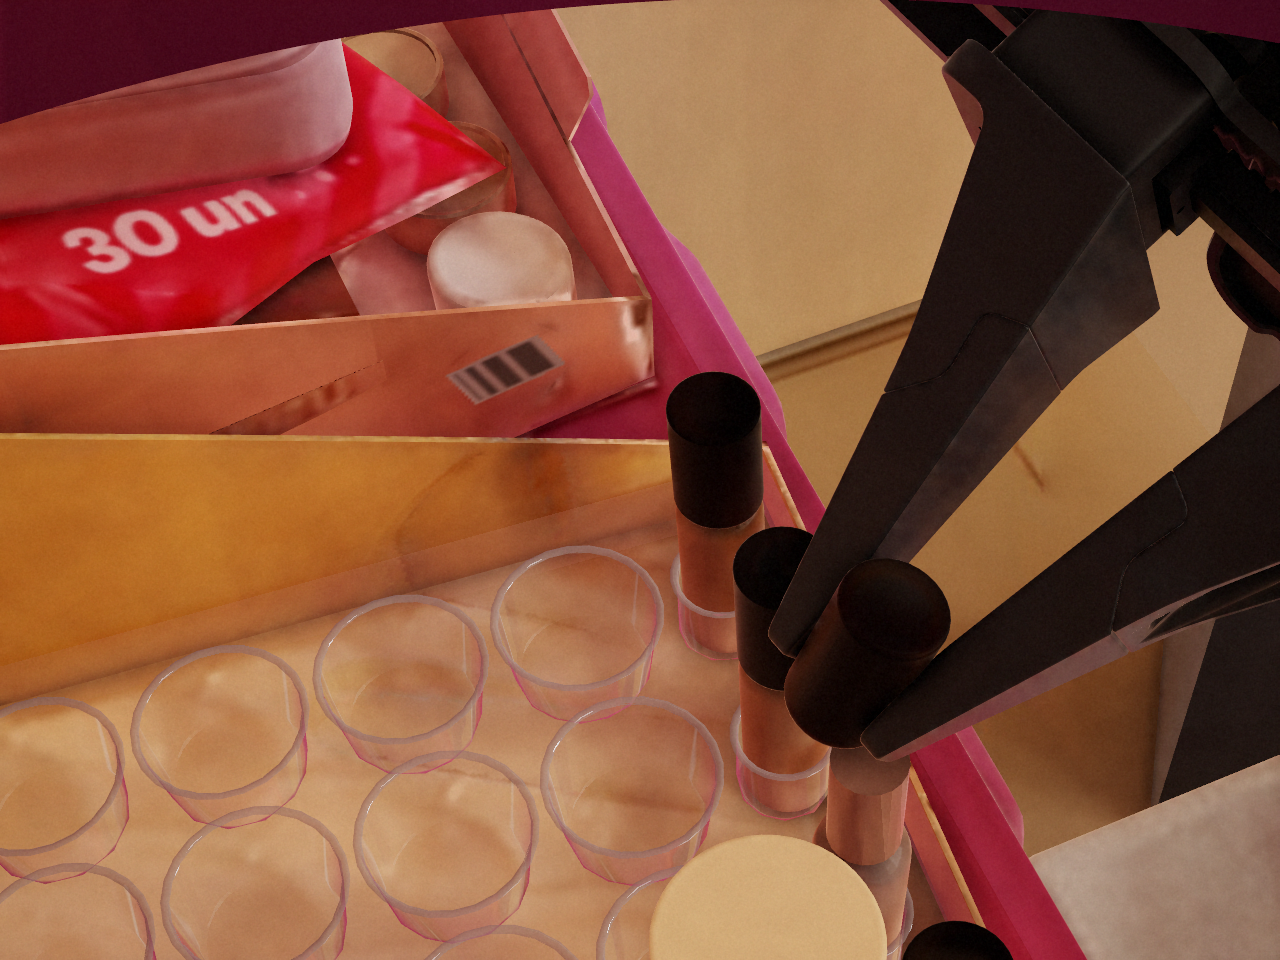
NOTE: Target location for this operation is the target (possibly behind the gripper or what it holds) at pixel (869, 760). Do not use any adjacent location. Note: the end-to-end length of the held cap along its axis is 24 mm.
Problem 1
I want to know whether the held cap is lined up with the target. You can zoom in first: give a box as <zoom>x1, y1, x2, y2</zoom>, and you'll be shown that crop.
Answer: <zoom>700, 540, 1000, 840</zoom>
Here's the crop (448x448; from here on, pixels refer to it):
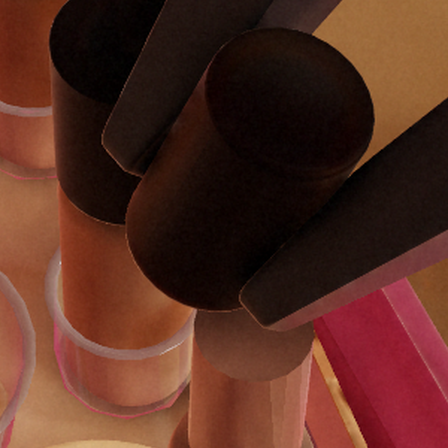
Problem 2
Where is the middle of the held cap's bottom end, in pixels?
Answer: (202, 240)
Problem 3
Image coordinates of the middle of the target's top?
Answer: (253, 328)
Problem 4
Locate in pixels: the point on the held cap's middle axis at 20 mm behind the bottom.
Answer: (275, 125)
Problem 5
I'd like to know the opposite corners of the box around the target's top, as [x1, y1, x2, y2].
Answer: [193, 276, 314, 382]
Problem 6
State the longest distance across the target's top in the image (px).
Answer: 122 px
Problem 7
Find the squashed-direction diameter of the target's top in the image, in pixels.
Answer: 104 px
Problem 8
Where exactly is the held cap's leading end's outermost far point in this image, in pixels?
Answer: (208, 170)
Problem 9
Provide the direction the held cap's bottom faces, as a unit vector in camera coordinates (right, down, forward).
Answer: [-0.23, 0.56, 0.79]
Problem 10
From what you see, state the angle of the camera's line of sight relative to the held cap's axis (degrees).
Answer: 35°
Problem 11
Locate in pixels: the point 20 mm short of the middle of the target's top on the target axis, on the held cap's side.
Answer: (263, 212)
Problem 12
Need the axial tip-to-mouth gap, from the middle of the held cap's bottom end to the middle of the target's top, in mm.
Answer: 13.2 mm
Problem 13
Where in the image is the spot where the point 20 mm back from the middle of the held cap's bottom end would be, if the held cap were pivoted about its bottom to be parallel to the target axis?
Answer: (209, 114)
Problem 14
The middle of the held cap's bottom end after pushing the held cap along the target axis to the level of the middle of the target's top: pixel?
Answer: (198, 315)
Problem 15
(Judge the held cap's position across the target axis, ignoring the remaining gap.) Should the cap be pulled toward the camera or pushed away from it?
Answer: pulled
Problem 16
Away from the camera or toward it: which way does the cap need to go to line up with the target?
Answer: toward
